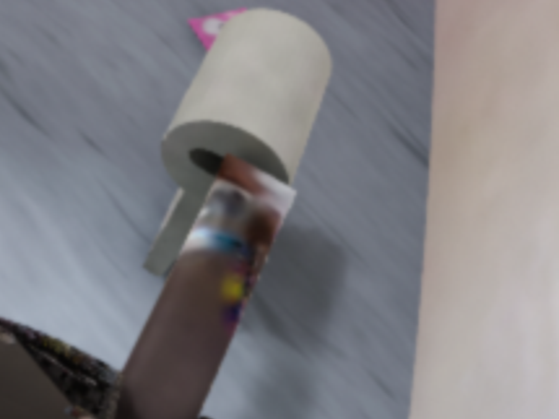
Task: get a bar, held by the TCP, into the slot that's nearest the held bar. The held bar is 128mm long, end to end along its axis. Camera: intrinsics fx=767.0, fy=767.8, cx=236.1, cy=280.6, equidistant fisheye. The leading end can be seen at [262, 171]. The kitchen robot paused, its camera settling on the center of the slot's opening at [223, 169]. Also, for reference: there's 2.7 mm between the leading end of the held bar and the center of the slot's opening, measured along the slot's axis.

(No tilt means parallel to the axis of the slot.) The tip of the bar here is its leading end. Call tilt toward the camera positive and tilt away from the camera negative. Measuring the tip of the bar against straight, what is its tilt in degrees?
+2°
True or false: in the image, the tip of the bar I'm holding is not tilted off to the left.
True
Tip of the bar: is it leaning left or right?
Right.
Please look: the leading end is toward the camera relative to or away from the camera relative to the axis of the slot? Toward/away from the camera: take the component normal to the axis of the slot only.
Toward
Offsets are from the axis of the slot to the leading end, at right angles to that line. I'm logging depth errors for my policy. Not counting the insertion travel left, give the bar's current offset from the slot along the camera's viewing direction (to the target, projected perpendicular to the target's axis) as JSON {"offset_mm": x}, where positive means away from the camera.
{"offset_mm": -9.0}
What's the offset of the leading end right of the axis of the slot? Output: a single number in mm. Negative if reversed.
10.1
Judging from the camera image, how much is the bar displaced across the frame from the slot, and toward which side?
10.1 mm toward the right
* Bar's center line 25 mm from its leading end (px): [229, 242]
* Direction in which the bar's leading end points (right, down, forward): [0.36, -0.80, 0.48]
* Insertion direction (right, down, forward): [0.30, -0.80, 0.52]
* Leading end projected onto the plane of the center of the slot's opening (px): [265, 164]
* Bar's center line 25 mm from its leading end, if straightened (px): [234, 242]
